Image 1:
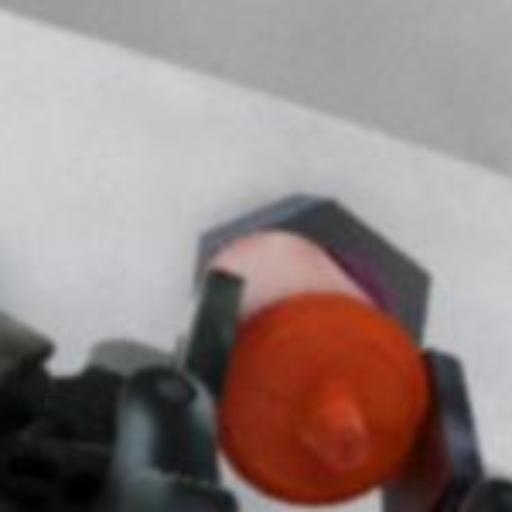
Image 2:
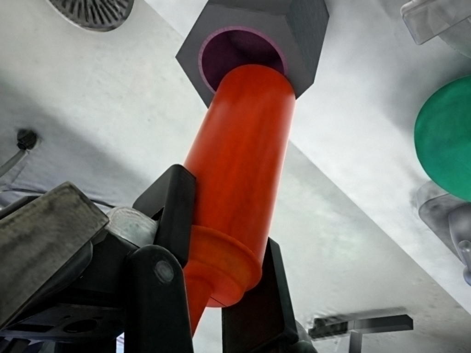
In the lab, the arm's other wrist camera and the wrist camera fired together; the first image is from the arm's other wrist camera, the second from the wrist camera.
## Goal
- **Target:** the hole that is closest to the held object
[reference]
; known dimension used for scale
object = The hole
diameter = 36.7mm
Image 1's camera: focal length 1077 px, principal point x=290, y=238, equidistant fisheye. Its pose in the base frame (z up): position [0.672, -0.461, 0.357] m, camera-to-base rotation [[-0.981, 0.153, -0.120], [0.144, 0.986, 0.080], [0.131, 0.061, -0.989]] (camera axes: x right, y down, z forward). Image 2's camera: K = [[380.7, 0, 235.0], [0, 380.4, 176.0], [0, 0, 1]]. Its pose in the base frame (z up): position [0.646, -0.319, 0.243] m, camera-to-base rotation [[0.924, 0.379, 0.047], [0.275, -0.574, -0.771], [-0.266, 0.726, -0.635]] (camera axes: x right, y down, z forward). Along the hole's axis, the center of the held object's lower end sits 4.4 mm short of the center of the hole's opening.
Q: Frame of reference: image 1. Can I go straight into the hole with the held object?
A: Not yet. Tilt the held object's rear end 3.5° toward the top of the picture, pivoting on its leading end. Shift the held object 12 mm to the right and 6 mm toward the bottom of the picture. Then push it straight in.
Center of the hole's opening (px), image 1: x=316, y=327
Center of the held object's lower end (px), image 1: x=270, y=304
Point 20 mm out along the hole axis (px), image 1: x=330, y=340
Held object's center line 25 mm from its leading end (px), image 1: x=281, y=326
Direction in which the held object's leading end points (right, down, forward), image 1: [-0.11, -0.12, 0.99]
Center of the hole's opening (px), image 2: x=242, y=70
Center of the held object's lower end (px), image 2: x=256, y=99
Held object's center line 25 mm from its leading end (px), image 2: x=244, y=134
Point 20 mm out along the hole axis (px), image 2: x=229, y=98
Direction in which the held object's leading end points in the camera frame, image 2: [0.22, -0.70, 0.68]
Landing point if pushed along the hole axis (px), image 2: x=258, y=93
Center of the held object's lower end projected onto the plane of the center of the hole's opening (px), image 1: x=268, y=302
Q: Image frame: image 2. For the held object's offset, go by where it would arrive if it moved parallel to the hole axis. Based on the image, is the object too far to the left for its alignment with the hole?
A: No
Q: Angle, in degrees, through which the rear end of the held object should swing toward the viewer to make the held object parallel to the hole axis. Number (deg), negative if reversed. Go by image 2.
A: -3.3
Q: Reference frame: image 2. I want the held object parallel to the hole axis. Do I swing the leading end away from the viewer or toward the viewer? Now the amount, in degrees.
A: 3.3° toward
